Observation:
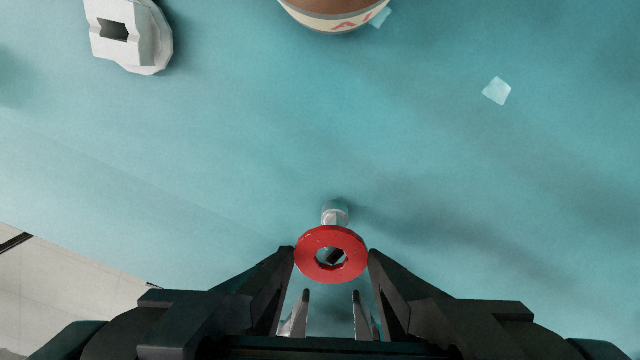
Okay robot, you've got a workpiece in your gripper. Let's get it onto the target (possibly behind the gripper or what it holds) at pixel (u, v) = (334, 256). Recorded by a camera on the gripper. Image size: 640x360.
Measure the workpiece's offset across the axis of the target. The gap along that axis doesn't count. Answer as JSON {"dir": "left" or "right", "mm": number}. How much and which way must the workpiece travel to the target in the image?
{"dir": "right", "mm": 2.4}

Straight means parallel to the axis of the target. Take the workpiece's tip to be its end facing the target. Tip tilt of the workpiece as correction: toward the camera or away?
As correction, the tip should be tilted 3.6° away from the camera.

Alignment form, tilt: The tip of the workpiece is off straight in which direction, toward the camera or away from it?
The tip is off straight by 3.6° toward the camera.

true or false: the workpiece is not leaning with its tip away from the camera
true

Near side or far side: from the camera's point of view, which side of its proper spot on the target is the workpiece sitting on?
Near side

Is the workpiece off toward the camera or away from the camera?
toward the camera
